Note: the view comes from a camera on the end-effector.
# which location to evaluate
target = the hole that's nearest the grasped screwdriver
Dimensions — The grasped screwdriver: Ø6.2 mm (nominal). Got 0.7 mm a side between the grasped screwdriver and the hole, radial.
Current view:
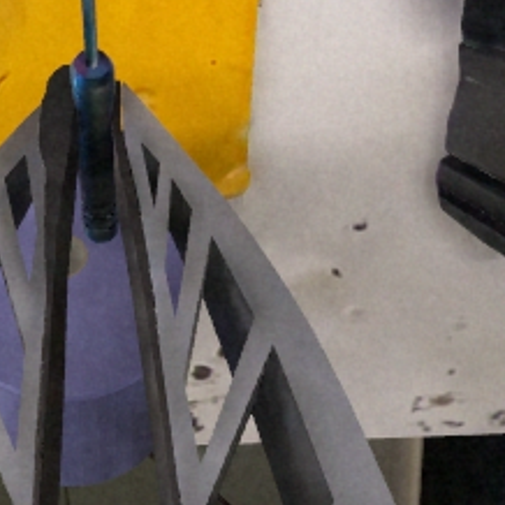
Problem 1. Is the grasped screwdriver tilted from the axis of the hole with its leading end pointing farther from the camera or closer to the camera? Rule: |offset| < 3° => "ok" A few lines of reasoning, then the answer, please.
If it were straight, the grasped screwdriver would be seen about 32° from end-on
It's seen about 27° from end-on
Its tail end leans 32 - 27 = 5° closer to the camera, so its leading end points farther from the camera
=> farther

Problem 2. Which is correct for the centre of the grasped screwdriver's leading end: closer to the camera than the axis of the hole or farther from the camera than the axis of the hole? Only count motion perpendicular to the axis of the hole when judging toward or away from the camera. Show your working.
Leading end at (101, 226), hole at (64, 255)
Gap along the axis ≈ 15.4 mm
Pushed straight in, it lands at (102, 274)
Its miss has a component of 21.1 px closer to the camera
Scale that way ≈ 5.23 px/mm
Offset = 21.1 / 5.23 = 4.0 mm
=> closer

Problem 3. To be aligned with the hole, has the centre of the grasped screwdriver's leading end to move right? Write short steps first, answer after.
Leading end at (101, 226), hole at (64, 255)
Gap along the axis ≈ 15.4 mm
Pushed straight in, it lands at (102, 274)
Its miss has a component of 36.7 px right
Scale that way ≈ 5.4 px/mm
Offset = 36.7 / 5.4 = 6.8 mm
=> no

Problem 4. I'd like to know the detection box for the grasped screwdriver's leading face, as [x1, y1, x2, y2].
[83, 209, 119, 244]

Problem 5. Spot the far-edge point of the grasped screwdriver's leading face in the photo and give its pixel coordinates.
(99, 209)

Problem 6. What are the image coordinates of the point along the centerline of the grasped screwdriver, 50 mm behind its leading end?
(90, 40)

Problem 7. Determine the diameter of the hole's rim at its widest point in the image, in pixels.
40 px

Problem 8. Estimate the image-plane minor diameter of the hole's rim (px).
38 px

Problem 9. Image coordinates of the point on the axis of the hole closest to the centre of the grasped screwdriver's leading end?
(61, 207)

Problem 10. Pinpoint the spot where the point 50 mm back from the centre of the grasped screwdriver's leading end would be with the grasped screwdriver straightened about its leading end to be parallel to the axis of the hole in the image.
(95, 19)
